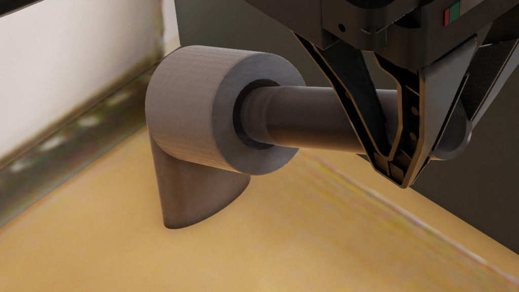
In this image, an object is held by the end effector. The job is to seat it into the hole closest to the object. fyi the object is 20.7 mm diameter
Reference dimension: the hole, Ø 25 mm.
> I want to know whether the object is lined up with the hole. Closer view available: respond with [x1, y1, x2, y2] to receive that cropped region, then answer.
[200, 0, 390, 190]
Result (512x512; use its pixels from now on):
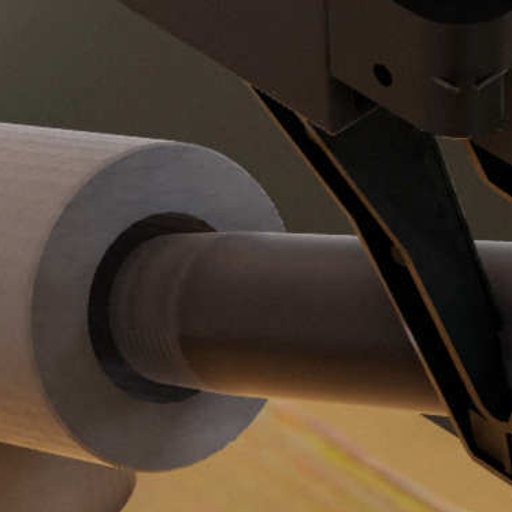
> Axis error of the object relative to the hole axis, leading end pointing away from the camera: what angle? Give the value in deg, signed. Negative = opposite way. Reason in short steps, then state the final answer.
If it were straight, the object would be seen about 36° from end-on
It's seen about 34° from end-on
Its back end leans 36 - 34 = 2° nearer to the camera, so its leading end points further from the camera
So: 2
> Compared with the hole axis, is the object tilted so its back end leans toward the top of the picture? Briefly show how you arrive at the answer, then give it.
Leading end at [171, 308]
50 mm back along its center line: [406, 325]
If it were straight, that would be at [416, 349]
The difference has a component of 22.3 px toward the top of the picture
At about 8.39 px/mm, that's 22.3 / 8.39 = 2.7 mm
Its back end leans asin(2.7 / 50) = 3° that way, so its leading end points toward the bottom of the picture
So: yes
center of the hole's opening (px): [167, 308]
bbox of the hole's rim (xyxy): [87, 212, 244, 403]
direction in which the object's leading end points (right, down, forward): [-0.56, -0.06, 0.83]
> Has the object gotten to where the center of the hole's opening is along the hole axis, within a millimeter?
yes
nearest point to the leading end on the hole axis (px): [170, 308]
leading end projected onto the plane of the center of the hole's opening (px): [167, 308]
